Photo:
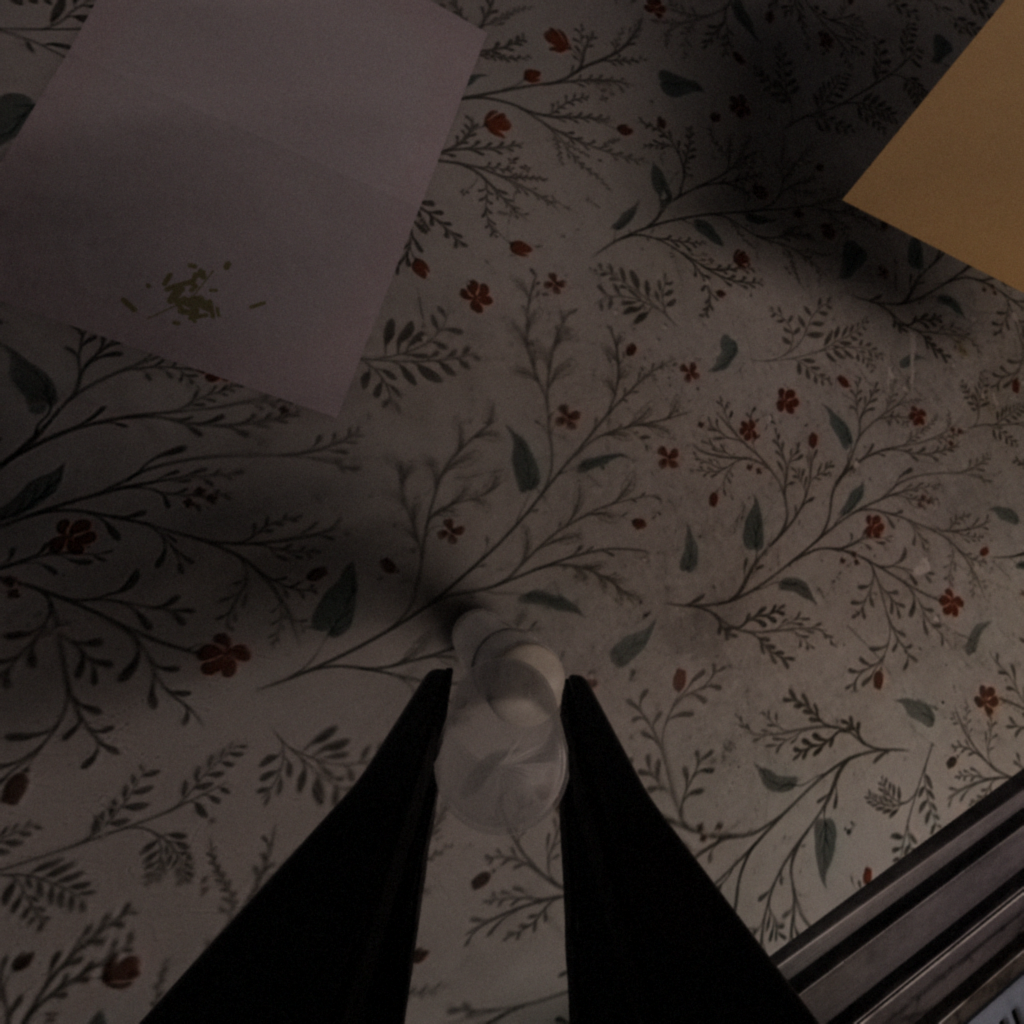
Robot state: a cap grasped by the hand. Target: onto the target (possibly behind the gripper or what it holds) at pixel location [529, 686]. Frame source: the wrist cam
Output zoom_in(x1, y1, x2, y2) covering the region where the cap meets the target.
zoom_in(370, 640, 590, 860)
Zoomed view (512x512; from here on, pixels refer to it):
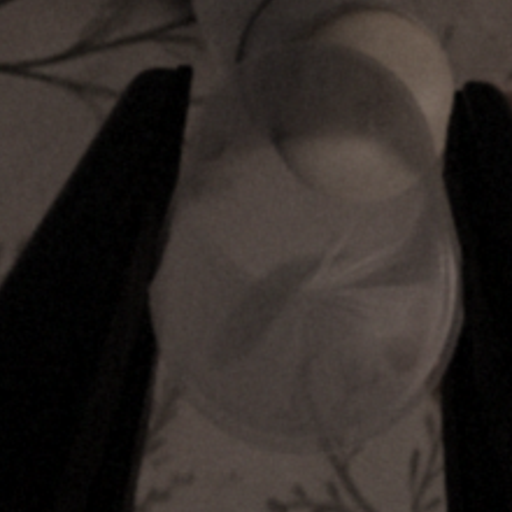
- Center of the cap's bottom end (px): (310, 168)
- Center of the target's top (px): (371, 109)
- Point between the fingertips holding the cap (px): (314, 130)
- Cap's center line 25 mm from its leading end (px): (307, 295)
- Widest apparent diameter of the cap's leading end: 258 px
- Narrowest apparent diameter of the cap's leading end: 250 px
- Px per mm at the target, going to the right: 8.2
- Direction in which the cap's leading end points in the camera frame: [-0.01, 0.05, 1.00]
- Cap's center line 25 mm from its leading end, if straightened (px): (376, 269)
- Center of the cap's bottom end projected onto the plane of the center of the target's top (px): (287, 133)

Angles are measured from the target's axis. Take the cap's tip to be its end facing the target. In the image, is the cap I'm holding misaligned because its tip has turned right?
Yes

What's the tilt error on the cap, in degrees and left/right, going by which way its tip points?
13° right

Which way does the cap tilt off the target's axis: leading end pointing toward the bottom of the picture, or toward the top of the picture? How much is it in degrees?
Up, 4°

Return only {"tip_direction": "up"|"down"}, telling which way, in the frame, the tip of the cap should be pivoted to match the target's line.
{"tip_direction": "down"}

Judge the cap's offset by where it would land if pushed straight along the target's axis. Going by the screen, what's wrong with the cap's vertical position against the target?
It's low
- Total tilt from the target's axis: 13°
